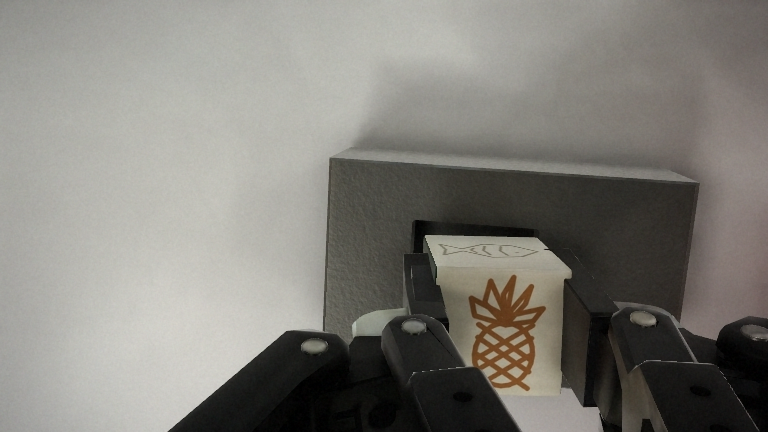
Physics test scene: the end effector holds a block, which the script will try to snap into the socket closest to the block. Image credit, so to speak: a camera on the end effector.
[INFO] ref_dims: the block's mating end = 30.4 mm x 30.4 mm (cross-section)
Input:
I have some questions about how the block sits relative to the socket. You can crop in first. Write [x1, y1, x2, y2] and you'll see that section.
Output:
[360, 130, 620, 390]
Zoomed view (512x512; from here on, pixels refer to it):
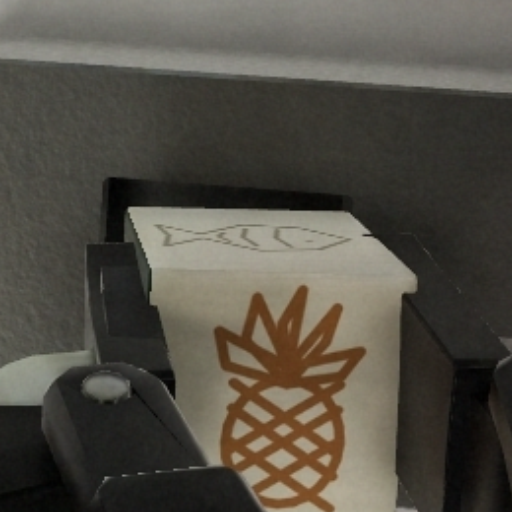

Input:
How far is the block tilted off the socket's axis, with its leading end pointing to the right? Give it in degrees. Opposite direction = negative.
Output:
-9

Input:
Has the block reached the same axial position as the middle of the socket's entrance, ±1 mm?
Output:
No

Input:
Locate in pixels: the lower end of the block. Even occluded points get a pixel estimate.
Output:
(231, 316)

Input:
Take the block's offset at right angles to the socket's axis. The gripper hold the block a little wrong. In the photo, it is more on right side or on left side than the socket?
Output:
Right side

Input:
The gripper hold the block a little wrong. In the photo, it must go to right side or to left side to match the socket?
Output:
Left side

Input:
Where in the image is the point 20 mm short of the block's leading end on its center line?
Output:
(259, 367)

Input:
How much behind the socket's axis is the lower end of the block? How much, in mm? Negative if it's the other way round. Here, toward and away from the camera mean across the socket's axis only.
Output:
-0.4

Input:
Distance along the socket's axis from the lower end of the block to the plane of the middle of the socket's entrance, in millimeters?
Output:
6.5 mm

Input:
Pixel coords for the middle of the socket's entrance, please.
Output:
(217, 306)

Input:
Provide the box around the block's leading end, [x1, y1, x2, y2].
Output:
[114, 205, 350, 423]

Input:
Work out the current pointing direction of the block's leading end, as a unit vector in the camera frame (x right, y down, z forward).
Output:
[-0.04, -0.20, 0.98]

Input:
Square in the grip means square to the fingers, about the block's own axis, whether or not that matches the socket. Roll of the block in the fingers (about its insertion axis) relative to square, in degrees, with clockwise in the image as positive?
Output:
2°

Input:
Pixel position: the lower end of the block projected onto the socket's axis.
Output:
(217, 319)

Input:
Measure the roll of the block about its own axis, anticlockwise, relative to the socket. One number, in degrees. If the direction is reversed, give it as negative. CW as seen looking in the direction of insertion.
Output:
1

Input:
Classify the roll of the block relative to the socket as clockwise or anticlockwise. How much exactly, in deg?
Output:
1° anticlockwise

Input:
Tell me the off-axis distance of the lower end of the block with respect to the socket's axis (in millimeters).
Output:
1.9
